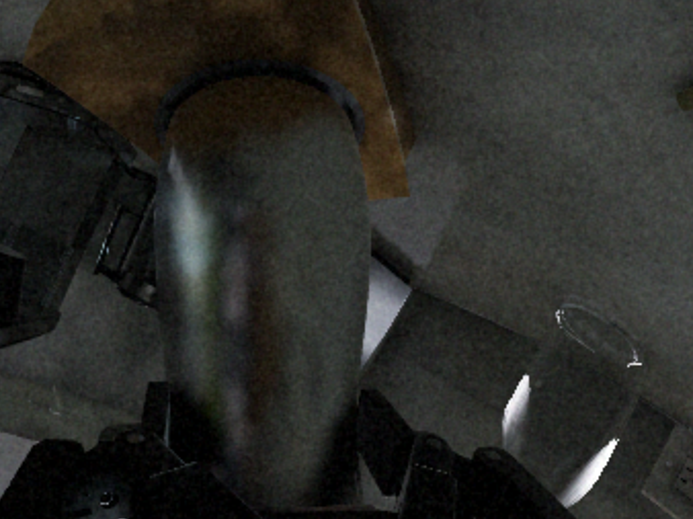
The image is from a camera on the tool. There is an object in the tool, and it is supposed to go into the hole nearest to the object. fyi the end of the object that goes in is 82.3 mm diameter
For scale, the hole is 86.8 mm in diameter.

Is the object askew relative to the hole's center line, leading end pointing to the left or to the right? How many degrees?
0°
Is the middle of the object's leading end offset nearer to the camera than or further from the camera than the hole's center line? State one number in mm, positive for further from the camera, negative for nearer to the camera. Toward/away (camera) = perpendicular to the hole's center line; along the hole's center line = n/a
-6.5
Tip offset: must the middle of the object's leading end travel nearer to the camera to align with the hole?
no
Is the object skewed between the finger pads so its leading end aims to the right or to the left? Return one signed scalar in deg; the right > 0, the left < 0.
+1
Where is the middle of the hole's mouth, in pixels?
[259, 130]
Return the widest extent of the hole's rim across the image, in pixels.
192
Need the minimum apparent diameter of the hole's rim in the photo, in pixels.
111
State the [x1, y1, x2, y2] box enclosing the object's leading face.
[171, 73, 348, 175]
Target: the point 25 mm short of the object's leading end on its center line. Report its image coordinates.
[261, 177]
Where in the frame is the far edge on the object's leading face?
[261, 175]
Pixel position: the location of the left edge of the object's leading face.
[173, 135]
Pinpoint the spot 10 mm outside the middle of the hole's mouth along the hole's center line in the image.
[260, 147]
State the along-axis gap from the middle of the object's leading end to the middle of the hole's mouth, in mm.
5.7
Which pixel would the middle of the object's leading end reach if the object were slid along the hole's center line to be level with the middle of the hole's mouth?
[260, 122]
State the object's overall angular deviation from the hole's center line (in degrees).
0
